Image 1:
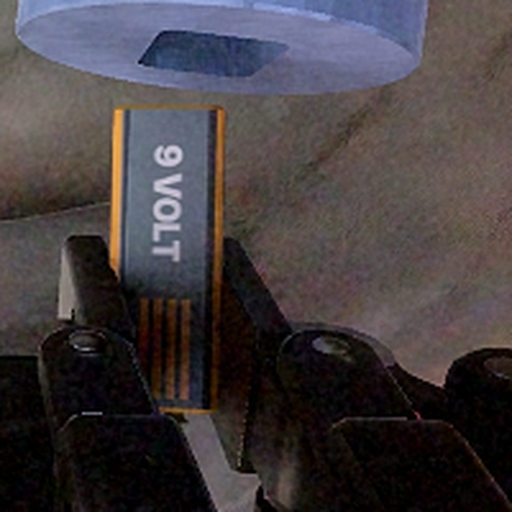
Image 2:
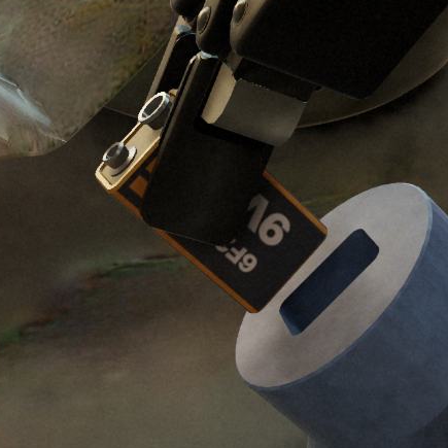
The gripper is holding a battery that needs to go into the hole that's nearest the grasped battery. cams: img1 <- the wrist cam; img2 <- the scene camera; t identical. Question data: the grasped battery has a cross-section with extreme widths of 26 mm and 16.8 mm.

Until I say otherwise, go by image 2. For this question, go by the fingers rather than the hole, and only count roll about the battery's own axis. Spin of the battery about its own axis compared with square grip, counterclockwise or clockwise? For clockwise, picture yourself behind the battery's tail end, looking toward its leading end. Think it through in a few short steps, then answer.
Across its leading end, its midline runs from (242, 305) to (318, 221)
Square in the fingers, that would run from (240, 302) to (321, 224)
So it's rolled about 8° counterclockwise
So: Counterclockwise
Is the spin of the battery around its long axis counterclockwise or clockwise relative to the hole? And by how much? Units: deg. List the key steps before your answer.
Across its leading end, its midline runs from (242, 305) to (318, 221)
Matched to the hole, that would run from (240, 303) to (320, 223)
So it's rolled about 7° counterclockwise
So: 7° counterclockwise
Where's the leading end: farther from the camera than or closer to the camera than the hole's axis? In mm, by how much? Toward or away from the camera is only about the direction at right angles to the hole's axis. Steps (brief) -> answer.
Image 2: leading end at (280, 263), hole at (327, 280)
Image 1: leading end at (165, 117), hole at (208, 55)
Let g be the gap along the axis, d the offset away from image 2's camera, and s the offset downward in image 2
s ≈ 4.4 mm
In image 2 it looks 10.6 mm out along the axis: 0.9 g + 0.43 d = 10.6
In image 1 it looks -5.3 mm across the axis (right is positive): -1.0 d - 0.08 s = -5.3
Solving: g = 9.4 mm, d = 4.9 mm
So: 4.9 mm farther
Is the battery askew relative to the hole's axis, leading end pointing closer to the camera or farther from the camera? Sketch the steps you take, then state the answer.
If it were straight, the battery would be seen about 67° from end-on
It's seen about 61° from end-on
Its tail end leans 67 - 61 = 6° closer to the camera, so its leading end points farther from the camera
So: Farther
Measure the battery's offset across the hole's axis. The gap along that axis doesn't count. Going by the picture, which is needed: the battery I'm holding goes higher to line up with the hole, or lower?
higher
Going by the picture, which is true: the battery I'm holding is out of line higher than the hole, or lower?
lower
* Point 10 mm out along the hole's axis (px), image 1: (199, 120)
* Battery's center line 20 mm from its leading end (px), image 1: (162, 243)
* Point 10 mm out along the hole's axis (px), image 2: (298, 253)
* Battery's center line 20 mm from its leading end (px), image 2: (222, 210)
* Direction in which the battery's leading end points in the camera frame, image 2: [0.63, 0.60, 0.50]
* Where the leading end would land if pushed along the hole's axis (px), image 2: (308, 288)
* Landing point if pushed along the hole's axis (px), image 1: (173, 58)
